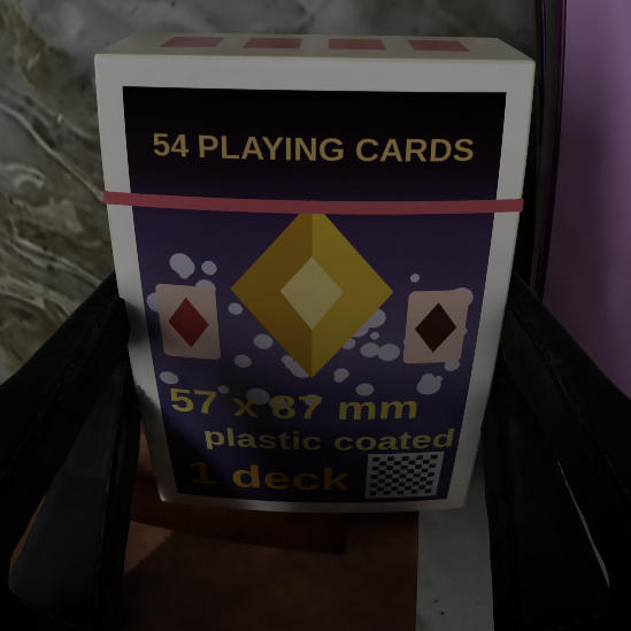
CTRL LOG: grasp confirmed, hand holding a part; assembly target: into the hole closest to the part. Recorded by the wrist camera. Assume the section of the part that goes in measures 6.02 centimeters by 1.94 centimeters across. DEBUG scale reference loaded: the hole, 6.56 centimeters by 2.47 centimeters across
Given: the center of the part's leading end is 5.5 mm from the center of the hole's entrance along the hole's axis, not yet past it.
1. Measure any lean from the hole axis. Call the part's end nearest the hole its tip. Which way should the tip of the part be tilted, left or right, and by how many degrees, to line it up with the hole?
Right, 2.5 degrees
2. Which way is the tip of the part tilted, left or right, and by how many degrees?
Left, 2.5 degrees
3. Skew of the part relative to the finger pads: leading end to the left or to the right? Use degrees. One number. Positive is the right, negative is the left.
+0.2
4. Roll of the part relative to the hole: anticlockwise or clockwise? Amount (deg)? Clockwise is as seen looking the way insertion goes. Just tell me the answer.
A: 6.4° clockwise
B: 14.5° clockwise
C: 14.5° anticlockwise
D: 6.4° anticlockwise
D
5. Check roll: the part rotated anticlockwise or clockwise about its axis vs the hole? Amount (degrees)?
6.4° anticlockwise
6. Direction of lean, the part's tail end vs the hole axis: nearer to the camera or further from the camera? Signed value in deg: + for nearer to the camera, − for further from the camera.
-4.7
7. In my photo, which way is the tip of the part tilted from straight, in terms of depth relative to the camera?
Toward the camera
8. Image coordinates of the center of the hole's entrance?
(197, 487)
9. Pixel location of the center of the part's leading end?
(312, 479)
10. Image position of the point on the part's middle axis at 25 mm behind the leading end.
(312, 396)
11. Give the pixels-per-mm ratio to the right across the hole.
4.6
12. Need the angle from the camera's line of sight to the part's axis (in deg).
39.7
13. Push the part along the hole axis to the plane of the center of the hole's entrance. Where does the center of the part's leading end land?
(313, 492)
